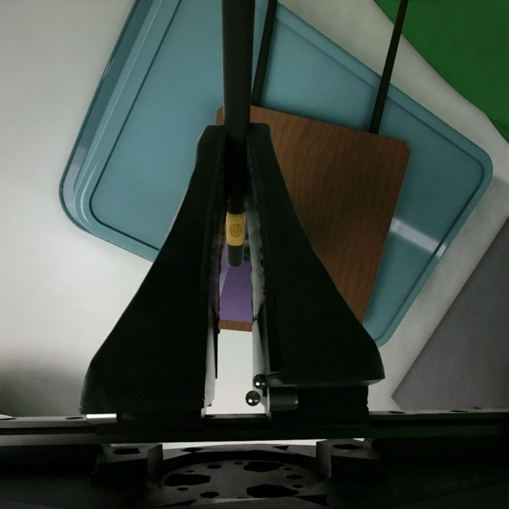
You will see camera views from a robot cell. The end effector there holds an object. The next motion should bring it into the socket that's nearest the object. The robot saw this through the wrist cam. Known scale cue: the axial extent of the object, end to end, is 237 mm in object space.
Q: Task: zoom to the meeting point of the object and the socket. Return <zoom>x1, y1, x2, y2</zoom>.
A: <zoom>150, 210, 290, 350</zoom>
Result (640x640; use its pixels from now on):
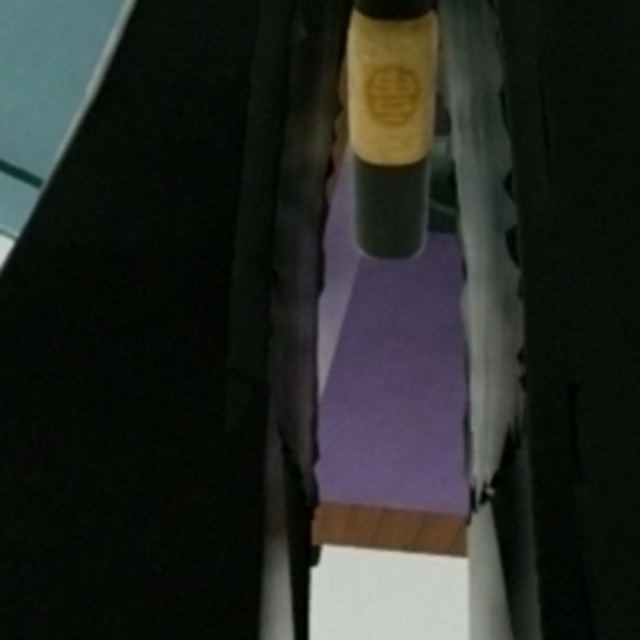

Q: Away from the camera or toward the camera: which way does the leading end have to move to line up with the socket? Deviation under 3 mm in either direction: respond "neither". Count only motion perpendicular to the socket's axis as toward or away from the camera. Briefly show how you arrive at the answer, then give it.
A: Leading end at [390, 233], socket at [467, 177]
Gap along the axis ≈ 2.7 mm
Pushed straight in, it lands at [384, 254]
Its miss has a component of 98.3 px toward the camera
Scale that way ≈ 6.52 px/mm
Offset = 98.3 / 6.52 = 15.1 mm
=> Away

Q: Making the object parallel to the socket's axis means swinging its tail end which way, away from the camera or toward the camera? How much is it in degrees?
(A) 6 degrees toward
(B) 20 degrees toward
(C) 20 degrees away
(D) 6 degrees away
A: C

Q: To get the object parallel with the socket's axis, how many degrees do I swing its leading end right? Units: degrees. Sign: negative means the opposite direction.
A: -7
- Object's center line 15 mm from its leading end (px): [391, 145]
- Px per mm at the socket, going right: 9.8
